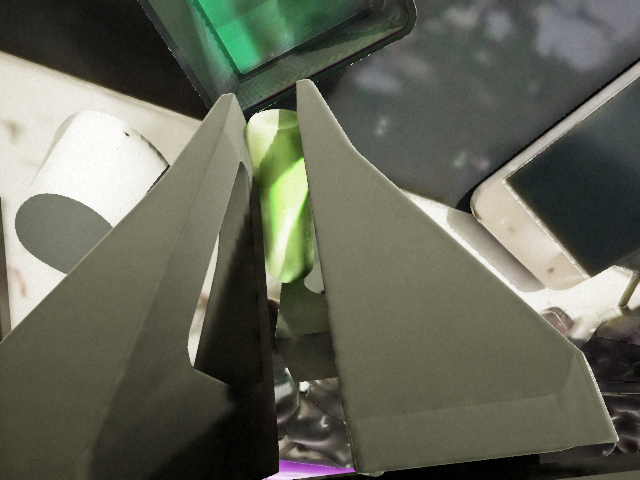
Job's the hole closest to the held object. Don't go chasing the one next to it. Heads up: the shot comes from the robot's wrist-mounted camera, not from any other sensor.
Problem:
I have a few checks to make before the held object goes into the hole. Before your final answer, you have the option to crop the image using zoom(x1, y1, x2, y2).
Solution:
zoom(150, 100, 400, 350)
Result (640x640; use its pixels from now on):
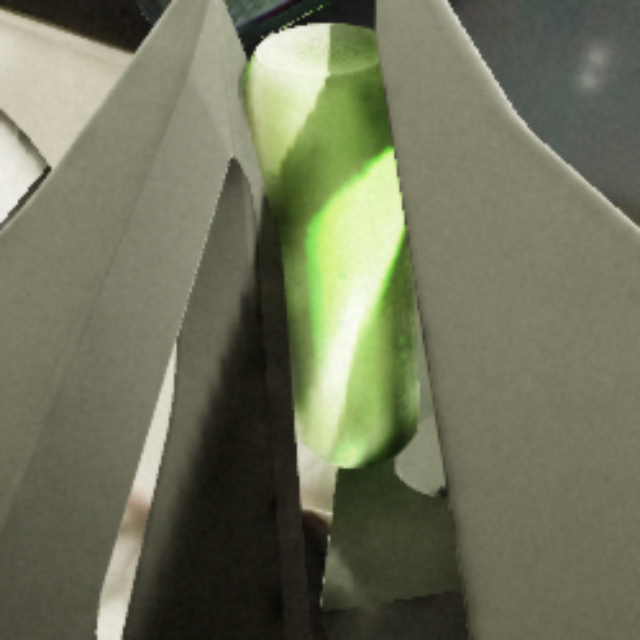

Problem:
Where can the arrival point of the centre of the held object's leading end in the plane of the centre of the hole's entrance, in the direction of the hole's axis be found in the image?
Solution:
(370, 471)

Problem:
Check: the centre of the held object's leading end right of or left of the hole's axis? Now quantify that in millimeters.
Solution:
Left, 11.3 mm

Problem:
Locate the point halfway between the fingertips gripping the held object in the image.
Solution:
(313, 21)

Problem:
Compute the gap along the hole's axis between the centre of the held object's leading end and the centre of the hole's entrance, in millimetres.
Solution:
5.1 mm

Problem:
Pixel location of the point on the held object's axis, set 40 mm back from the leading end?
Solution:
(332, 127)

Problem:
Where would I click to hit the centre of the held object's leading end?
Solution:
(357, 439)

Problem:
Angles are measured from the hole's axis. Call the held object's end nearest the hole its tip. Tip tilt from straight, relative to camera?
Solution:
7° away from the camera.

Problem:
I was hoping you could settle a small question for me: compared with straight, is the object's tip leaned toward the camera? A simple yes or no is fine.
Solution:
No

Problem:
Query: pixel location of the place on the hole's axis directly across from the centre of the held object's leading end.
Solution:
(454, 417)

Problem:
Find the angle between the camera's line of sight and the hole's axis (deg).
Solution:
49°

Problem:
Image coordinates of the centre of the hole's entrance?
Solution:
(464, 449)

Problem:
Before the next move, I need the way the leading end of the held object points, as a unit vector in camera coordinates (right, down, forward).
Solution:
[0.01, 0.76, 0.65]
